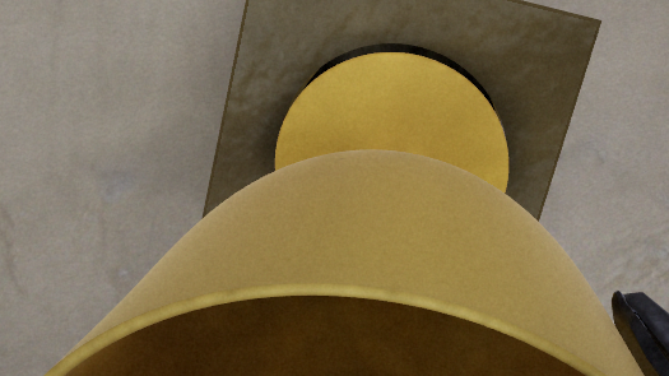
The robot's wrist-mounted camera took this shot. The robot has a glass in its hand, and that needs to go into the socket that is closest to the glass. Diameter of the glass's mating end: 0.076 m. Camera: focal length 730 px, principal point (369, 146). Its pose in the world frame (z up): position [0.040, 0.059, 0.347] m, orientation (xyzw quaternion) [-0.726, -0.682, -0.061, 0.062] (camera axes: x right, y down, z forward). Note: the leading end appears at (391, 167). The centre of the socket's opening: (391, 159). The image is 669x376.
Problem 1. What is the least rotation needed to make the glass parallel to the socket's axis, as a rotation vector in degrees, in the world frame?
[1, -3, -1]
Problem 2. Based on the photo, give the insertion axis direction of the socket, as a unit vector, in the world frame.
[-0.20, 0.25, -0.95]
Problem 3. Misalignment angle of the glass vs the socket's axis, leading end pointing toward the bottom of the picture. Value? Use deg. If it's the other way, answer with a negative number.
-3
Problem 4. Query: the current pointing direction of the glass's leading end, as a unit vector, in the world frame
[-0.26, 0.23, -0.94]
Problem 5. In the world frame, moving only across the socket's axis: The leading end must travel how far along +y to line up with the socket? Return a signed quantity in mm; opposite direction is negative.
-0.5
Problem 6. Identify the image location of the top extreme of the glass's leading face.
(391, 51)
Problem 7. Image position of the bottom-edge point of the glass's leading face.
(390, 273)
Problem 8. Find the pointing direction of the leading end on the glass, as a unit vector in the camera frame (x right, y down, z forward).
[0.05, -0.27, 0.96]
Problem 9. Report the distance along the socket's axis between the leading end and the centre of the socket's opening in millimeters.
Hard to tell from nearly end-on: roughly 0 to 18 mm. A look from the side would settle it.
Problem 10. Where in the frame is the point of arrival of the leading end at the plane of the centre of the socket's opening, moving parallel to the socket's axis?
(392, 157)
